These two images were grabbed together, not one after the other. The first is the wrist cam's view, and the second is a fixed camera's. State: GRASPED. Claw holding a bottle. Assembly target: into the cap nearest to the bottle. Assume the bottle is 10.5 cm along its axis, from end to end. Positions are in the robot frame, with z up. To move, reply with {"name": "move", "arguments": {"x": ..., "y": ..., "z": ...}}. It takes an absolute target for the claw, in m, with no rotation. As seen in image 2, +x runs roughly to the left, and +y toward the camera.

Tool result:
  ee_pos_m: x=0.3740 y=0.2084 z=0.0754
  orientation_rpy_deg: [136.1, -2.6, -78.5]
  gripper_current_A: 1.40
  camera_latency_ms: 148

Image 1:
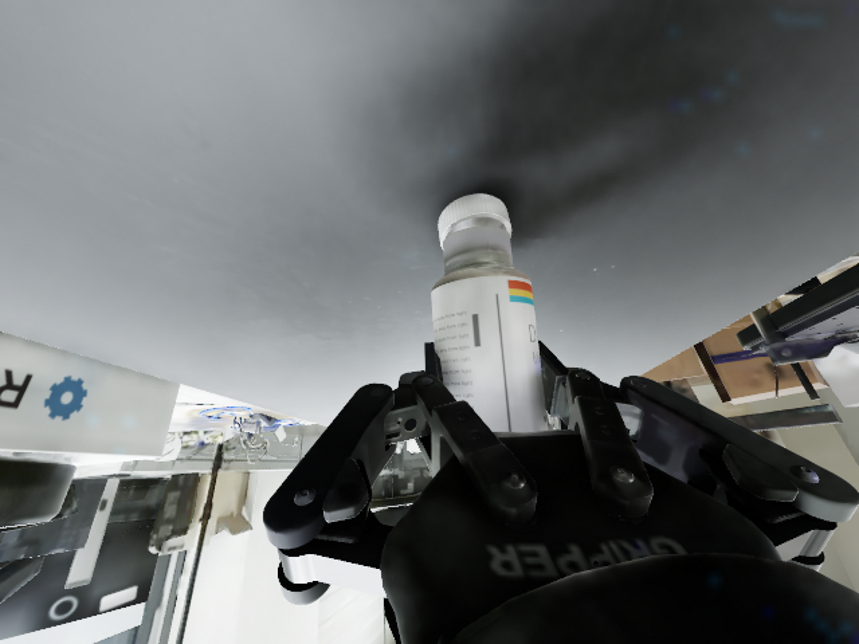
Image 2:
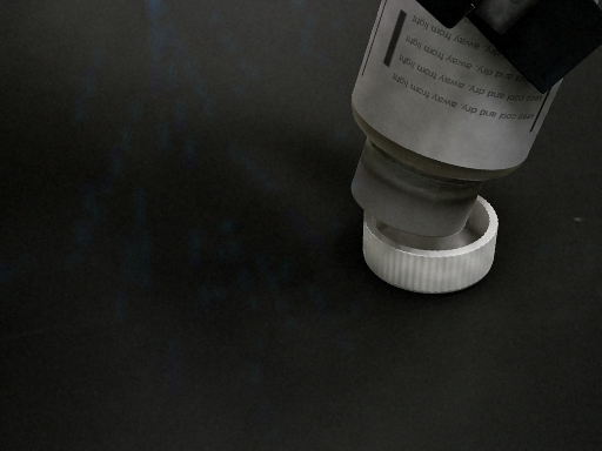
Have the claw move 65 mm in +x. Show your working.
Now at x=0.3740 y=0.2084 z=0.0754
Move by x=0.0650 y=0.0000 z=0.0000
x: 0.3740 + 0.0650 = 0.4390
y: 0.2084 + 0.0000 = 0.2084
z: 0.0754 + 0.0000 = 0.0754
Answer: {"name": "move", "arguments": {"x": 0.4390, "y": 0.2084, "z": 0.0754}}
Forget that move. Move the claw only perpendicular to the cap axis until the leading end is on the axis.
{"name": "move", "arguments": {"x": 0.3668, "y": 0.2046, "z": 0.0754}}
